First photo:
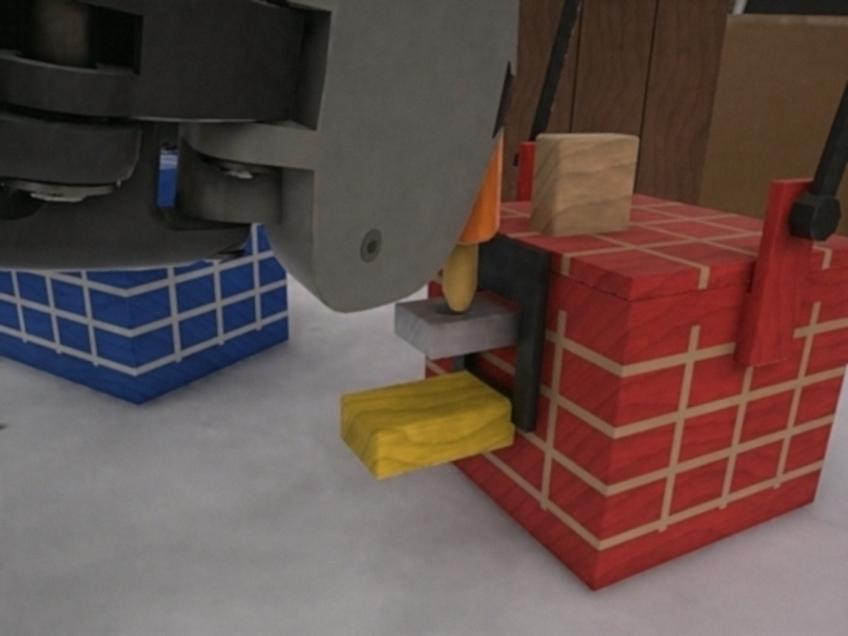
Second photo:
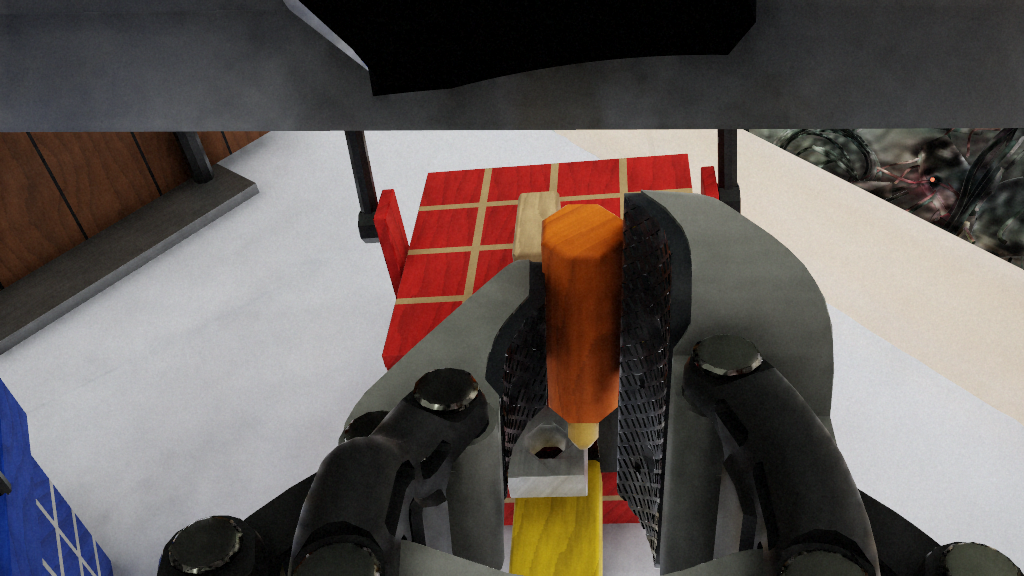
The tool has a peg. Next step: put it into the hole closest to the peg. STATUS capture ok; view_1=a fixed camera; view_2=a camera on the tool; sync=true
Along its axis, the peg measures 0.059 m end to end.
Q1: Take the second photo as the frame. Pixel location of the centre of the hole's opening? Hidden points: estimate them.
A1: (546, 441)

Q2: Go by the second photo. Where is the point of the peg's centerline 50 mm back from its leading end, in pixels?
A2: (582, 268)

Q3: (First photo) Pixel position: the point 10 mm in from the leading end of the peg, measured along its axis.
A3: (460, 259)

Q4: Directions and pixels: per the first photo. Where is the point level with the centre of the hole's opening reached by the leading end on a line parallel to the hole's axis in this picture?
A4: (458, 321)

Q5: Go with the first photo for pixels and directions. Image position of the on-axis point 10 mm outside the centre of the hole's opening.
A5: (453, 260)

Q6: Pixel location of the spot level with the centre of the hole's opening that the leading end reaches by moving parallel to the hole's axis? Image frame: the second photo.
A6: (584, 452)

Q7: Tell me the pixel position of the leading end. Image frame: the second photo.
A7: (583, 443)

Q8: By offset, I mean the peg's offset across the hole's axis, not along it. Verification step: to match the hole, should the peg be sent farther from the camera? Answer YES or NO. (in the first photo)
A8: YES

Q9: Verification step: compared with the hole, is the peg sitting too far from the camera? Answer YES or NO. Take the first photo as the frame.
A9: NO

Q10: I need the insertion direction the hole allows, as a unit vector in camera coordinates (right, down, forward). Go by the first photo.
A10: [-0.03, 0.95, 0.32]

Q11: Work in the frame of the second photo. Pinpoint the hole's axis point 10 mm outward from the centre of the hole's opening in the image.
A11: (541, 410)

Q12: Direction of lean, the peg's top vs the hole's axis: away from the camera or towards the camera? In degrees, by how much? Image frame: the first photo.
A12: Towards, 7 degrees

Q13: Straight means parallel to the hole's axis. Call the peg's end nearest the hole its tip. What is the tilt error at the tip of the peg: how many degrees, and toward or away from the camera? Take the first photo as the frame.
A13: 7° away from the camera

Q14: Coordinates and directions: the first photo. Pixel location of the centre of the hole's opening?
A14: (451, 308)

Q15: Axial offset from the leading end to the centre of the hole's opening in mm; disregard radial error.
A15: 2.7 mm

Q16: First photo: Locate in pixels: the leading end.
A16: (459, 308)

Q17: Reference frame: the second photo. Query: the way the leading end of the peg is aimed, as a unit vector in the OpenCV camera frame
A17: [0.06, 0.70, 0.71]
